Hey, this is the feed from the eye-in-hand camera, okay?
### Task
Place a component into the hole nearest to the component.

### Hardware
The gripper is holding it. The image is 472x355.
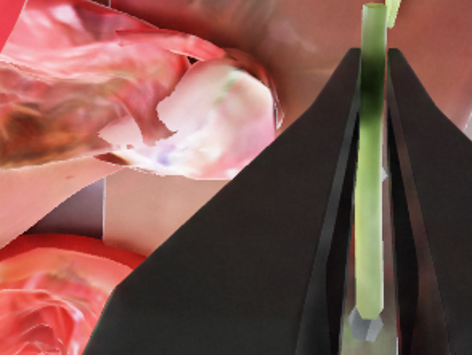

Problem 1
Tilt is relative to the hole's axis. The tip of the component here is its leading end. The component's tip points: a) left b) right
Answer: b

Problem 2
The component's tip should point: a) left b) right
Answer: a

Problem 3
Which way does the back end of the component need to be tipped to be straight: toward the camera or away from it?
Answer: The back end needs to be tipped toward the camera.

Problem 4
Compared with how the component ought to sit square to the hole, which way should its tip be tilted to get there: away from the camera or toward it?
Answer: Away from the camera
